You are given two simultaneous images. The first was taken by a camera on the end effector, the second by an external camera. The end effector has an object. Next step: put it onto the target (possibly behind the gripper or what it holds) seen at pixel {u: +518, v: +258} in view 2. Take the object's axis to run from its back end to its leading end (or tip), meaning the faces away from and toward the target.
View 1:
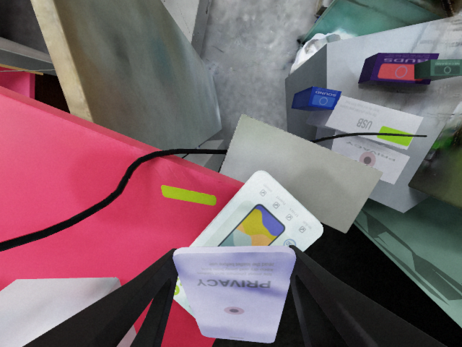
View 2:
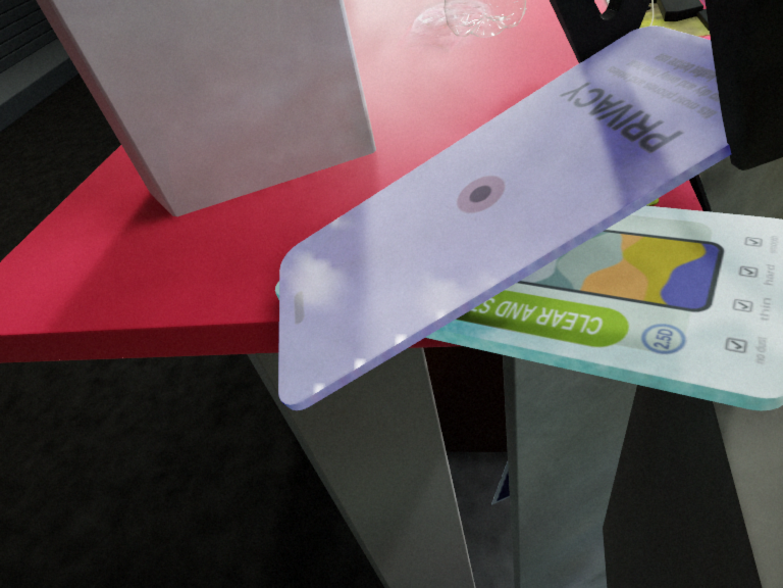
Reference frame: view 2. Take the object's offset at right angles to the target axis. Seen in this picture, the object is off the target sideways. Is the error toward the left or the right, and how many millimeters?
Toward the left, 9 mm
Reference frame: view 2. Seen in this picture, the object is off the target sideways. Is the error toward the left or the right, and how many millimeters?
Toward the left, 9 mm
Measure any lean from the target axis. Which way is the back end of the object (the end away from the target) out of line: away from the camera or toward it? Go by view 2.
Toward it
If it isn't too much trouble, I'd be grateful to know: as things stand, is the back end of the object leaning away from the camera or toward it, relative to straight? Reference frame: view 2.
Toward
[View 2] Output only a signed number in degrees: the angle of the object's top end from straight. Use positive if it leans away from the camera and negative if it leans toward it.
-6
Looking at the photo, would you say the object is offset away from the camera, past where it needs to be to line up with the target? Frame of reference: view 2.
No
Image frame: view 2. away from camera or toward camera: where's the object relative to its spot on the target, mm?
toward camera, 7 mm
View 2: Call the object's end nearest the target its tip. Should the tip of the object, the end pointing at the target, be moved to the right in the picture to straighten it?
No
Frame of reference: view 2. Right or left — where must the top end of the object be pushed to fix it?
It must be pushed to the right.
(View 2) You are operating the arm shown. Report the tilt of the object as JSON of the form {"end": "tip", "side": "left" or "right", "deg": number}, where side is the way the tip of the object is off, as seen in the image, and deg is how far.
{"end": "tip", "side": "right", "deg": 18}
